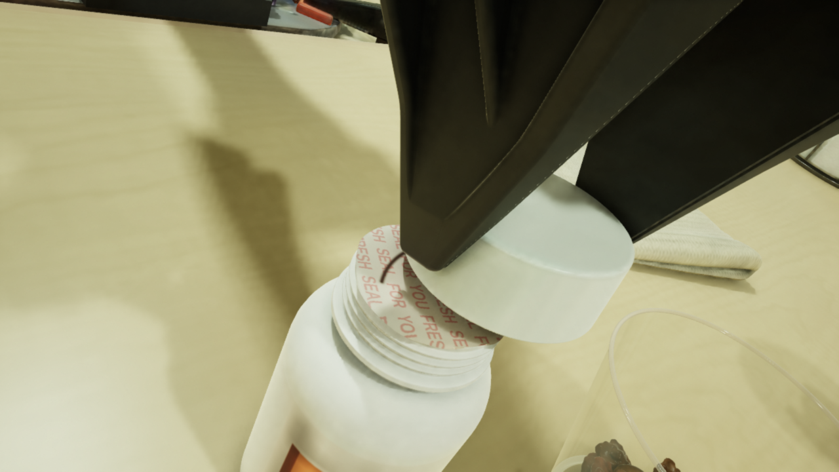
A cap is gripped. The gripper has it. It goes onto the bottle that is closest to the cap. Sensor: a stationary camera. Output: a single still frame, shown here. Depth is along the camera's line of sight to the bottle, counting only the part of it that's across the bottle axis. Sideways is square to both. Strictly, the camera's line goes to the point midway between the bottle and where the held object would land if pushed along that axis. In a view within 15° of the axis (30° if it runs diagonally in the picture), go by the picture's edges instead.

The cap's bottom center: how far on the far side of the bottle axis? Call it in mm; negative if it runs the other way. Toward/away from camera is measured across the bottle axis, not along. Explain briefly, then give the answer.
Bottom at (500, 268), bottle at (438, 281)
Gap along the axis ≈ 5.5 mm
Pushed straight on, it lands at (489, 286)
Its miss has a component of 22.8 px to the far side
Scale that way ≈ 2.72 px/mm
Offset = 22.8 / 2.72 = 8.4 mm
So: +8.4
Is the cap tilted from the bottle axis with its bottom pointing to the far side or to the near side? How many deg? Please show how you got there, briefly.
If it were straight, the cap would be seen about 57° from end-on
It's seen about 59° from end-on
Its upper end leans 59 - 57 = 2° to the far side, so its bottom points to the near side
So: Near side, 2°
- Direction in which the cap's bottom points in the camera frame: [-0.31, 0.80, 0.52]
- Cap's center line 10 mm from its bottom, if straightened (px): (522, 234)
